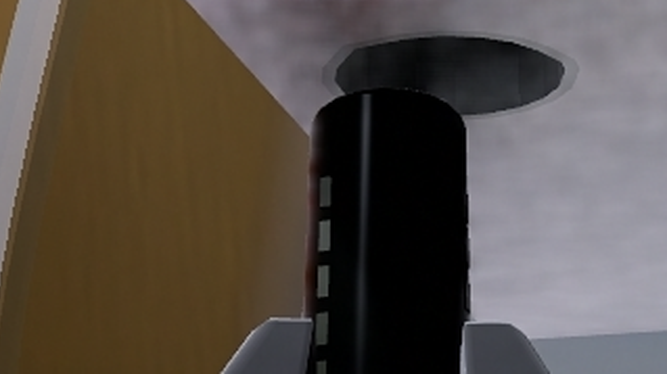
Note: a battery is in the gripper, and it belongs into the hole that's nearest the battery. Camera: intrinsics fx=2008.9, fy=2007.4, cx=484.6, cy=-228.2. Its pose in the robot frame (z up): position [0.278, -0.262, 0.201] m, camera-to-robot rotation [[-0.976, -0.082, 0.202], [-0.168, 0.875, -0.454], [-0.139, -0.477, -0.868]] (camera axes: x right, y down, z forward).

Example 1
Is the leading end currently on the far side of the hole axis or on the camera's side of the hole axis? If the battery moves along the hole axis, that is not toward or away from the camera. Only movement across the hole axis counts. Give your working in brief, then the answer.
Leading end at [387, 106], hole at [446, 78]
Gap along the axis ≈ 1.4 mm
Pushed straight in, it lands at [388, 86]
Its miss has a component of 8.0 px away from the camera
Scale that way ≈ 5.24 px/mm
Offset = 8.0 / 5.24 = 1.5 mm
Answer: far side
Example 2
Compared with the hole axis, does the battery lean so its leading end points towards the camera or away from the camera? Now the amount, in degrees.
10° away
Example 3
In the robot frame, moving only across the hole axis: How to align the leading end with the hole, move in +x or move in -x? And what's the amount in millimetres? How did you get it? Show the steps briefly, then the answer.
Move right ≈ 3.9 mm, along [-0.97, -0.18, -0.17]
Move away from the camera ≈ -1.5 mm, along [0.17, 0.03, -0.99]
x: 3.9 × -0.97 + -1.5 × 0.17 = -4.0 mm
Answer: 4.0 mm -x
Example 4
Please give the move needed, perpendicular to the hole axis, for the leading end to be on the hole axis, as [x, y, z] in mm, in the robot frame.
[-4.0, -0.7, 0.8]
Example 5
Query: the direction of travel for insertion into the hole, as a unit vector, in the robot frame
[0.18, -0.98, 0.00]
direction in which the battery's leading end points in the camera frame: [-0.02, -0.77, 0.63]
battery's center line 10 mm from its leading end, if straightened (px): [386, 255]
